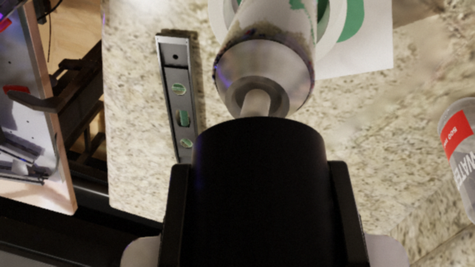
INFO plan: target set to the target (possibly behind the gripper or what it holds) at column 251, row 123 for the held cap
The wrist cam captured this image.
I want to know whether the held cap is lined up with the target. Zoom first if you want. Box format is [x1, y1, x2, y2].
[100, 20, 330, 250]
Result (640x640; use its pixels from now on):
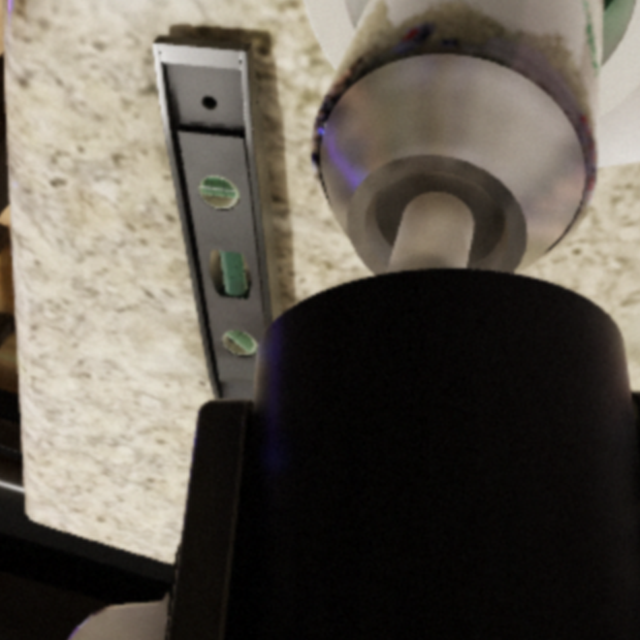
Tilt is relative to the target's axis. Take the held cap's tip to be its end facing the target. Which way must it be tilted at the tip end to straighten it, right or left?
right
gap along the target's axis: 15.8 mm
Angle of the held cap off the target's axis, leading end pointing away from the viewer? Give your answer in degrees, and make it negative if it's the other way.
-16.0
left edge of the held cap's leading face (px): (256, 360)
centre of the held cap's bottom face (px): (438, 365)
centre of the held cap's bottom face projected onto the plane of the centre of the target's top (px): (453, 292)
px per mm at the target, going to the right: 6.5
